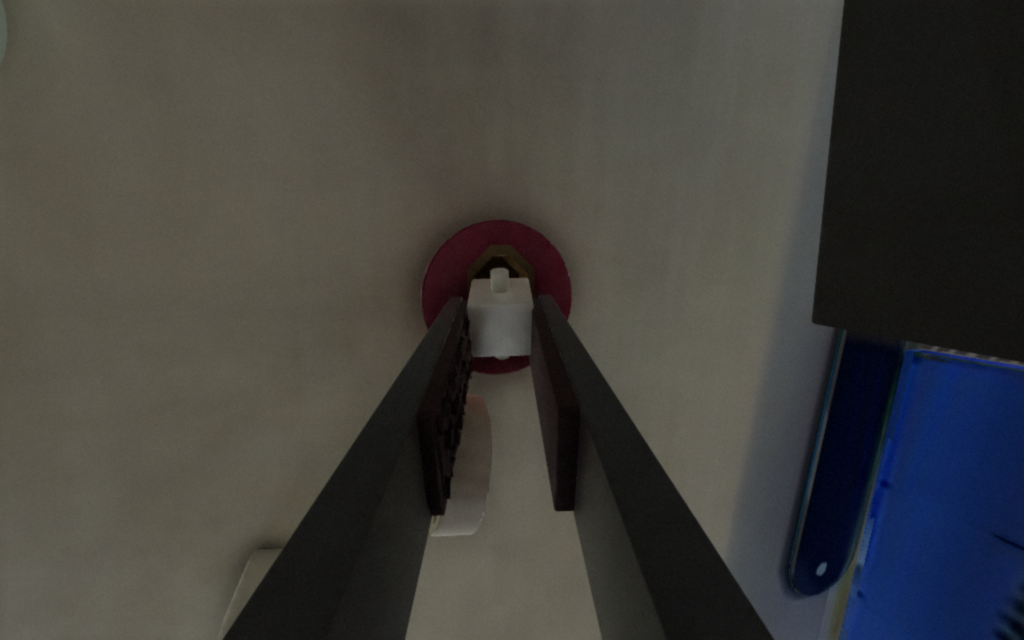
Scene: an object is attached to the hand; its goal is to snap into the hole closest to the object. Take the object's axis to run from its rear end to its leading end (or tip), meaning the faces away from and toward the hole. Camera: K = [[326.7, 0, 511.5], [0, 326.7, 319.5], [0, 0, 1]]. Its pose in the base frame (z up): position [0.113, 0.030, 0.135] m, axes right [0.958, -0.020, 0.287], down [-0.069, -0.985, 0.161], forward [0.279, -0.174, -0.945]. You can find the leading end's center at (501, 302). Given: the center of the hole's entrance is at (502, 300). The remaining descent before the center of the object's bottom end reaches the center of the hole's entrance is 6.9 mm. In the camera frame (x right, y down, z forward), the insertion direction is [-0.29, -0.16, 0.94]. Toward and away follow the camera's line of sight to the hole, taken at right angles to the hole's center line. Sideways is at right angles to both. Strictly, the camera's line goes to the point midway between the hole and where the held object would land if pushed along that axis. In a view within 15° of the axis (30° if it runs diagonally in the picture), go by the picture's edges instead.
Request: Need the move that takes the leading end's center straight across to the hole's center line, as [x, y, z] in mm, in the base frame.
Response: [2.2, -0.2, 0.0]
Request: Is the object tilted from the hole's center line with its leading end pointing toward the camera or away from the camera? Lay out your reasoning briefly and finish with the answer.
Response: Leading end at (501, 302)
10 mm back along its center line: (501, 318)
If it were straight, that would be at (510, 306)
The difference has a component of 2.5 px toward the camera
At about 3.34 px/mm, that's 2.5 / 3.34 = 0.7 mm
Its rear end leans asin(0.7 / 10) = 4° that way, so its leading end points away from the camera
So: Away
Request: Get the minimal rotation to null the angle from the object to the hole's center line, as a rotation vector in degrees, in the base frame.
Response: [-21, 14, 0]
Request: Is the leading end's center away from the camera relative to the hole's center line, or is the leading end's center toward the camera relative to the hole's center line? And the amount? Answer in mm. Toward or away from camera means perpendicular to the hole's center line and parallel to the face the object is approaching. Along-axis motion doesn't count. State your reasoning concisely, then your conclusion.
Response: Leading end at (501, 302), hole at (502, 300)
Gap along the axis ≈ 6.9 mm
Pushed straight in, it lands at (495, 300)
Its miss has a component of 6.0 px toward the camera
Scale that way ≈ 2.88 px/mm
Offset = 6.0 / 2.88 = 2.1 mm
So: Toward, 2.1 mm
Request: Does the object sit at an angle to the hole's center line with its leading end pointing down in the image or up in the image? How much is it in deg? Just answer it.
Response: Up, 25 degrees
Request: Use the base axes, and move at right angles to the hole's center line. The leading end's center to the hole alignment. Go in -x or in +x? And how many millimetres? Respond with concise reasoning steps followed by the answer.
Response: Move down in the image ≈ -0.8 mm, along [-0.42, -0.91, 0.00]
Move away from the camera ≈ 2.1 mm, along [0.91, -0.42, 0.00]
x: -0.8 × -0.42 + 2.1 × 0.91 = 2.2 mm
So: +x, 2.2 mm
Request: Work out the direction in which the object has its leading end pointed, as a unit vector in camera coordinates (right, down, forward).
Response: [-0.03, -0.51, 0.86]
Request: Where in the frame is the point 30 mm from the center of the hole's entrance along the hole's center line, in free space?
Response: (533, 312)
